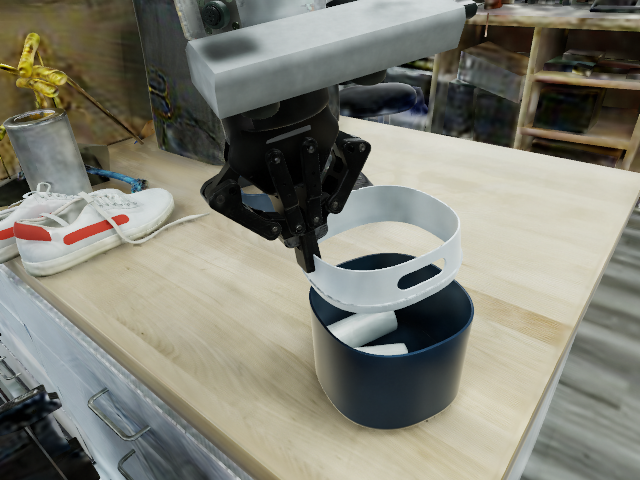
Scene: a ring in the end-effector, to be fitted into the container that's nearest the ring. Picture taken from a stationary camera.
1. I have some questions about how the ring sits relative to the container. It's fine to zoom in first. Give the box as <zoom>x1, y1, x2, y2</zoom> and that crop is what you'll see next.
<zoom>200, 120, 560, 480</zoom>
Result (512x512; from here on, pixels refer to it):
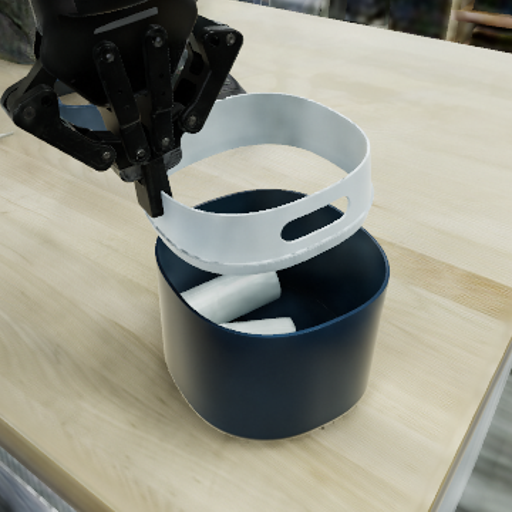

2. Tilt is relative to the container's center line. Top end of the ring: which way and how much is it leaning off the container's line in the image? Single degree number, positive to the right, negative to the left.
-6°

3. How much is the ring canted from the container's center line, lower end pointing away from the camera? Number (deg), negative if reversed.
1

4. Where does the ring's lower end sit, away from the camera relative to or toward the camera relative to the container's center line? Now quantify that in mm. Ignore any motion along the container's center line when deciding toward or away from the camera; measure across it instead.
away, 18 mm

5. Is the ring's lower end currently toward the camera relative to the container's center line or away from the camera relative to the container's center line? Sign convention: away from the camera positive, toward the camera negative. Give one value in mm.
18

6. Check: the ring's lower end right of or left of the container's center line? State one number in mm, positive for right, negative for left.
-10

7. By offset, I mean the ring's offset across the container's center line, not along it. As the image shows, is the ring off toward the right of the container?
No
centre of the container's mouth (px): (268, 252)
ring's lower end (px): (253, 200)
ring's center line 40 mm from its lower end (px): (248, 146)
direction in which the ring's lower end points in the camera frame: [0.14, 0.84, 0.53]
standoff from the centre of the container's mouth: 26 mm
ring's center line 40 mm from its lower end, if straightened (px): (255, 145)
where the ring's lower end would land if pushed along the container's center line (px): (252, 233)
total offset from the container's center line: 21 mm
